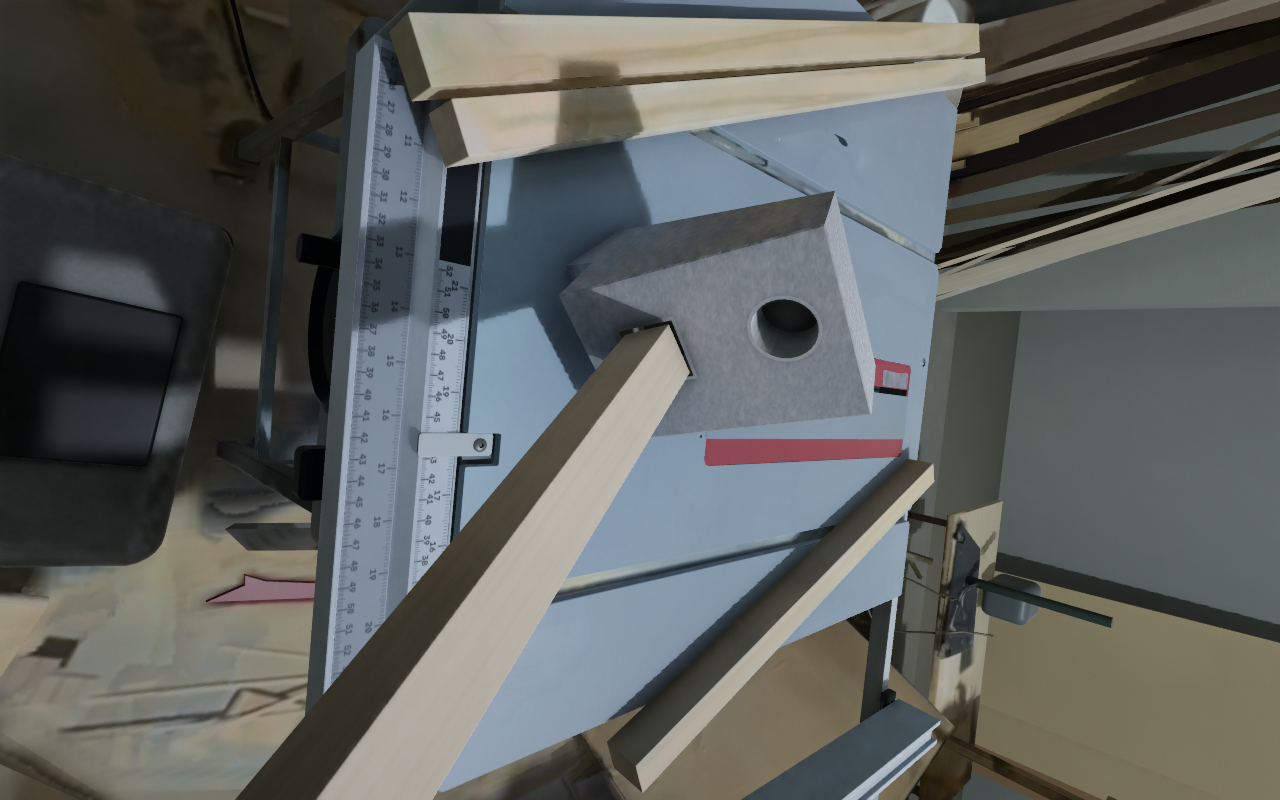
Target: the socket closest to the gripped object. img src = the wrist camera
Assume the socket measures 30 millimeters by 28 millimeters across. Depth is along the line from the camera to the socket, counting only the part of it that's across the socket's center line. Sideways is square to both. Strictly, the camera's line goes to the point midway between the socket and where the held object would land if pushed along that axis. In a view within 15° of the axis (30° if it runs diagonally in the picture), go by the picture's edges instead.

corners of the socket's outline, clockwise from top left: x=618, y=331, x=671, y=320, x=693, y=375, x=642, y=384
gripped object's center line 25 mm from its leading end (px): x=636, y=382
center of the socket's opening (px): x=656, y=353

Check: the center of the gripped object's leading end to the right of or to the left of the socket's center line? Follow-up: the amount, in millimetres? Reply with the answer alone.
0 mm
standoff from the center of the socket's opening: 2 mm
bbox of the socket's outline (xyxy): [618, 320, 693, 384]
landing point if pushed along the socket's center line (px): x=658, y=351

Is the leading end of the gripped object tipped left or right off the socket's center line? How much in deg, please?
2.0 deg right

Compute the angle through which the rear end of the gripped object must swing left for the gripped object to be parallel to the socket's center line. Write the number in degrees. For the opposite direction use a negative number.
-2.0
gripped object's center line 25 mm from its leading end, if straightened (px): x=638, y=382
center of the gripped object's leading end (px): x=657, y=353

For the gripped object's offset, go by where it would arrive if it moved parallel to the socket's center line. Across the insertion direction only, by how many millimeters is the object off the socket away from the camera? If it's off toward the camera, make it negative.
-2 mm

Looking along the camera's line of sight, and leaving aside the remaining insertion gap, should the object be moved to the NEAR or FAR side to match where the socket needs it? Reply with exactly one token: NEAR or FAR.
FAR

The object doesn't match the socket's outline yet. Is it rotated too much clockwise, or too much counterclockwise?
It's rotated too much counterclockwise.

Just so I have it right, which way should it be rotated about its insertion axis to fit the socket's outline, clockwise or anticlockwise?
Clockwise
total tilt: 2.0 deg
